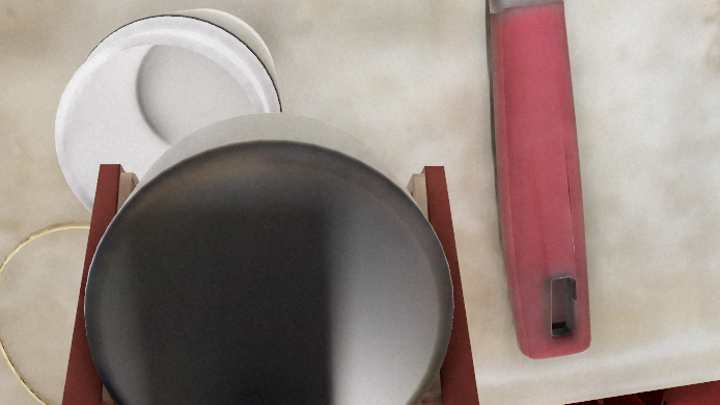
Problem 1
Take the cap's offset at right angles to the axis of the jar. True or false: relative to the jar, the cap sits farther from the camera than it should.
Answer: True
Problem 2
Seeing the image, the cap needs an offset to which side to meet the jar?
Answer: The left
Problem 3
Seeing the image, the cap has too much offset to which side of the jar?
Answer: The right
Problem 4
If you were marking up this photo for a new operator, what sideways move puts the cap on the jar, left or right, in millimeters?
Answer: Left, 24.5 mm
